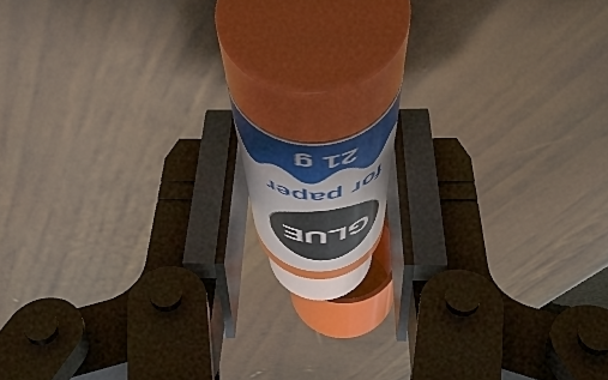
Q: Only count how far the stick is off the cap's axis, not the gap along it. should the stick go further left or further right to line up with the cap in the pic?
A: further right

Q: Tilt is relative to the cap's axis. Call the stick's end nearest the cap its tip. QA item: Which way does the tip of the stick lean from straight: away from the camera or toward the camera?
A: The tip leans 5° away from the camera.

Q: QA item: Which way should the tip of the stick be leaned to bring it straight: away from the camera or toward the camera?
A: The tip should be leaned 5° toward the camera.

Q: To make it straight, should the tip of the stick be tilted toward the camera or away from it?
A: The tip should be tilted 5° toward the camera.

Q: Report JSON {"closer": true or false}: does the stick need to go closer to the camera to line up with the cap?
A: {"closer": false}

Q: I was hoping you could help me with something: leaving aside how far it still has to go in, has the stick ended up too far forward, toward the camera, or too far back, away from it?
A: forward
